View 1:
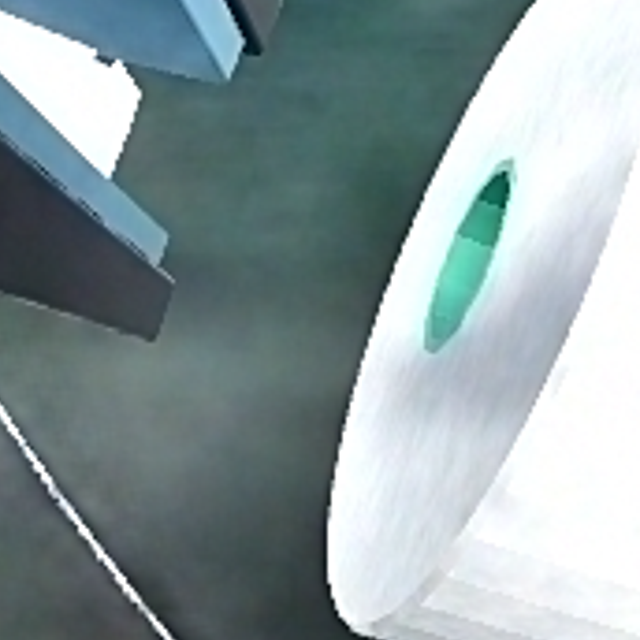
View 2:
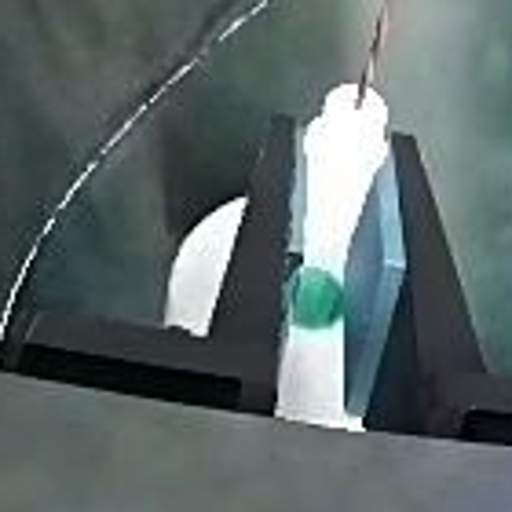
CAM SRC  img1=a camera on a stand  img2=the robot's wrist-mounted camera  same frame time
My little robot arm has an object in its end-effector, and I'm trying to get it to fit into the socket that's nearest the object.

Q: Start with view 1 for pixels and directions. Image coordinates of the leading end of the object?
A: [115, 151]
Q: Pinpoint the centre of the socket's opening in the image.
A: [467, 254]
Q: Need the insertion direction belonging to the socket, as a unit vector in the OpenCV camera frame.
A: [0.87, 0.34, 0.36]
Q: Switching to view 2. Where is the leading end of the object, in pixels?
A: [322, 219]
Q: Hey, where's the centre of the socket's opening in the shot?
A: [311, 298]
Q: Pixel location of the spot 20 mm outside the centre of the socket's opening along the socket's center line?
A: [331, 240]
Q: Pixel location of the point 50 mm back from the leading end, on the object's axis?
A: [375, 45]
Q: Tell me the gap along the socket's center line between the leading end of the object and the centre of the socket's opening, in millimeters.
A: 26.9 mm
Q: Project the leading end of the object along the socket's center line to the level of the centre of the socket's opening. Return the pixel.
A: [296, 300]
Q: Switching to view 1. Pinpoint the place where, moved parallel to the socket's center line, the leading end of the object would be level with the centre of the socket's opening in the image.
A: [459, 289]
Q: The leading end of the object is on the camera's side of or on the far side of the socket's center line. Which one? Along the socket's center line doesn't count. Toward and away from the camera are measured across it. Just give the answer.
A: camera's side
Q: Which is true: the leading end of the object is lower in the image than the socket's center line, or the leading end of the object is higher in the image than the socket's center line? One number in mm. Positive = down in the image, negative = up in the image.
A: 2.6
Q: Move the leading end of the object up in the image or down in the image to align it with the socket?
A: up
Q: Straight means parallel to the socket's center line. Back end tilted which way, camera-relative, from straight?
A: Toward the camera.
